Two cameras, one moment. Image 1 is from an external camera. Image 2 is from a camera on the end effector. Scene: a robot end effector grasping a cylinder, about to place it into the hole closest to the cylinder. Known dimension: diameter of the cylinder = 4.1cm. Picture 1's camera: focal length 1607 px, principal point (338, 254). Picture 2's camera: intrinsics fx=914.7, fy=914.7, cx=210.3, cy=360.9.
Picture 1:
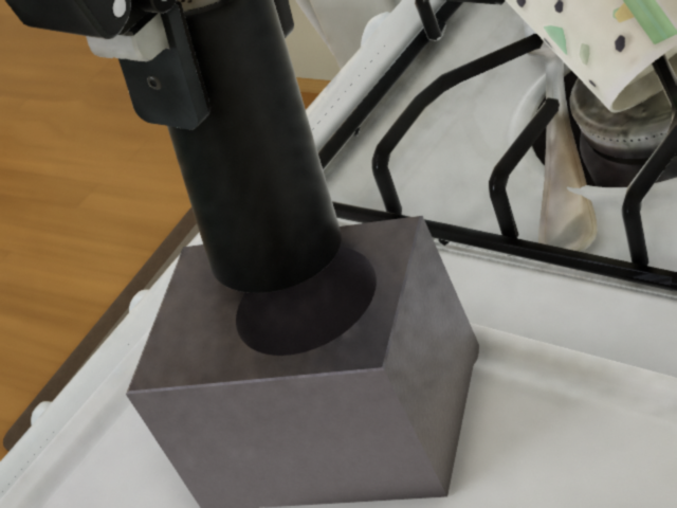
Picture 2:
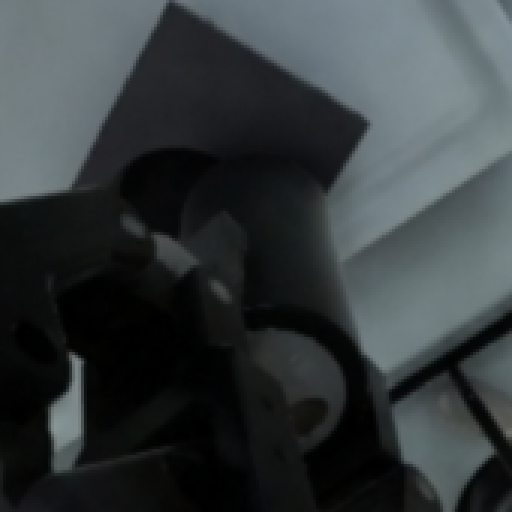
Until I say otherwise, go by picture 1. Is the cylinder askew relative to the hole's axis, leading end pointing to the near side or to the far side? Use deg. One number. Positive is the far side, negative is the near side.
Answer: -1.1
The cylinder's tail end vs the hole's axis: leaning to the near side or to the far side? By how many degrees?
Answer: far side, 1.1°
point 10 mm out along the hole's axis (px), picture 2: (173, 235)
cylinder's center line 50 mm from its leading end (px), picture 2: (259, 302)
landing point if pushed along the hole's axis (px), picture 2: (256, 222)
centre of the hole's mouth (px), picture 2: (176, 227)
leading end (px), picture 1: (276, 250)
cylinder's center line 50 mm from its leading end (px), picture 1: (234, 113)
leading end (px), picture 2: (256, 225)
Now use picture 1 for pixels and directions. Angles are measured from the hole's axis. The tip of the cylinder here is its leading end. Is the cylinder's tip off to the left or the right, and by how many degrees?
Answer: The left, 9.0°
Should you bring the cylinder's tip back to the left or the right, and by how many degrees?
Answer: The right, 9.0°
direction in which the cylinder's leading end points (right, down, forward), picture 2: [0.03, -0.48, 0.88]
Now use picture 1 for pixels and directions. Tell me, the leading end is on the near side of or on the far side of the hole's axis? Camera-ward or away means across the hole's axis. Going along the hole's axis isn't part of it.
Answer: far side
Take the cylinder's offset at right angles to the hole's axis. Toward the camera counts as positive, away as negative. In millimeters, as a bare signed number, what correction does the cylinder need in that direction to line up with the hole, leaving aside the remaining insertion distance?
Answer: 22.2
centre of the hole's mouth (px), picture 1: (305, 299)
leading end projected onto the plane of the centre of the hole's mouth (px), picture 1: (281, 260)
